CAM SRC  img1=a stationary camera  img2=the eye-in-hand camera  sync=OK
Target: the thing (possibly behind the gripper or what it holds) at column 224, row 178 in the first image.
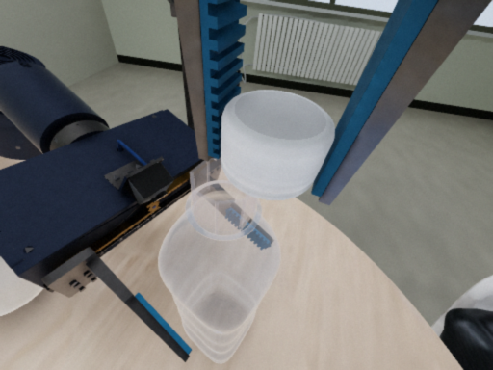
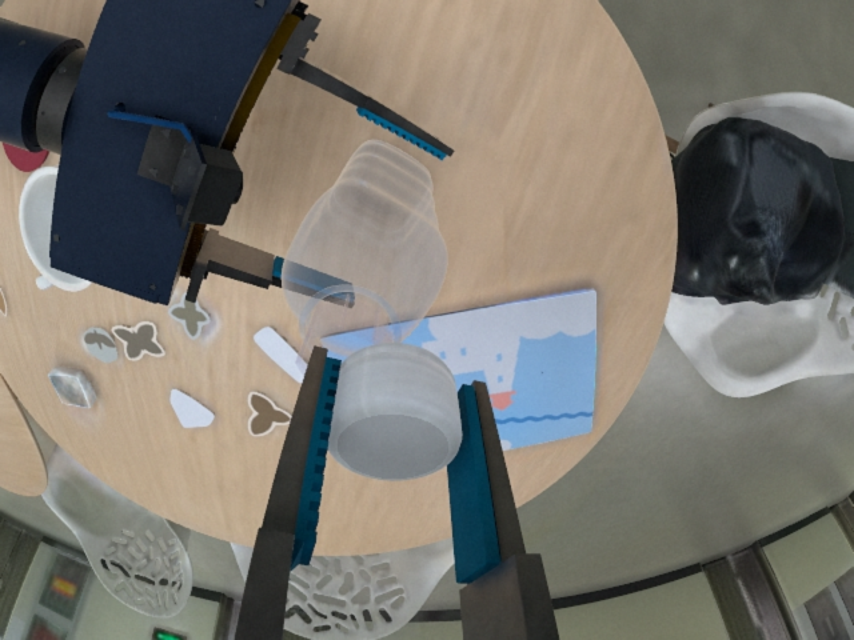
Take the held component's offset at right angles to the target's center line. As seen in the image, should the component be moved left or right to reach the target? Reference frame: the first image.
Left
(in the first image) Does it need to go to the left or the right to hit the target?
left
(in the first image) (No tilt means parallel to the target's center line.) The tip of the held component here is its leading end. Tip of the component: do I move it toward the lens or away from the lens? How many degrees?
Toward the lens, 3.4°
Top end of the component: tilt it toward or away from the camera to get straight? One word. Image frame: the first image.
away
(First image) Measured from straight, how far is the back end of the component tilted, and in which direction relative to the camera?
3.4°, toward the camera
